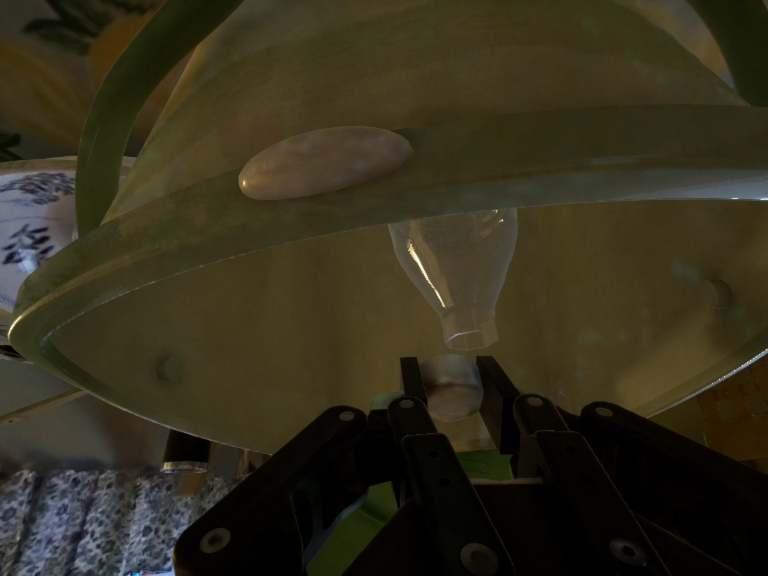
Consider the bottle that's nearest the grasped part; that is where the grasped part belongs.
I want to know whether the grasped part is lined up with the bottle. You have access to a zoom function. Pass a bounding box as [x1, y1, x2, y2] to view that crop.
[380, 280, 570, 470]
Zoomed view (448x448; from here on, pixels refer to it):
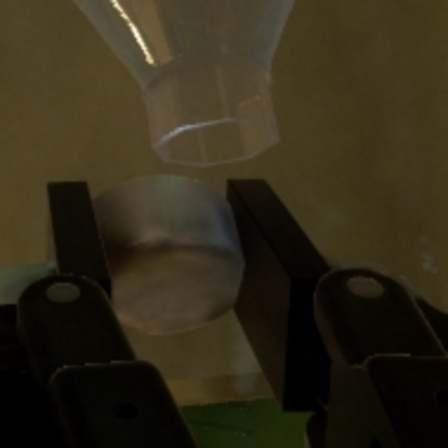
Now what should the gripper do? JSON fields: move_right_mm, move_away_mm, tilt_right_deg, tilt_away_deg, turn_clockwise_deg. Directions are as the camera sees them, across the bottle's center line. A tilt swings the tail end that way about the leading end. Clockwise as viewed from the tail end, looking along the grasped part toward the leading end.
{"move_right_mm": 12.7, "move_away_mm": -4.2, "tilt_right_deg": -3, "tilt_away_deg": 21, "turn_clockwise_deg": 0}
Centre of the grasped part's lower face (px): (154, 223)
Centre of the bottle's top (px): (215, 143)
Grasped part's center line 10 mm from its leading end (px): (162, 270)
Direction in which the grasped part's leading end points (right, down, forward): [-0.02, -0.64, 0.77]
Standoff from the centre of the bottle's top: 12.1 mm
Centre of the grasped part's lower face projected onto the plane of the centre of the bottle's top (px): (146, 160)
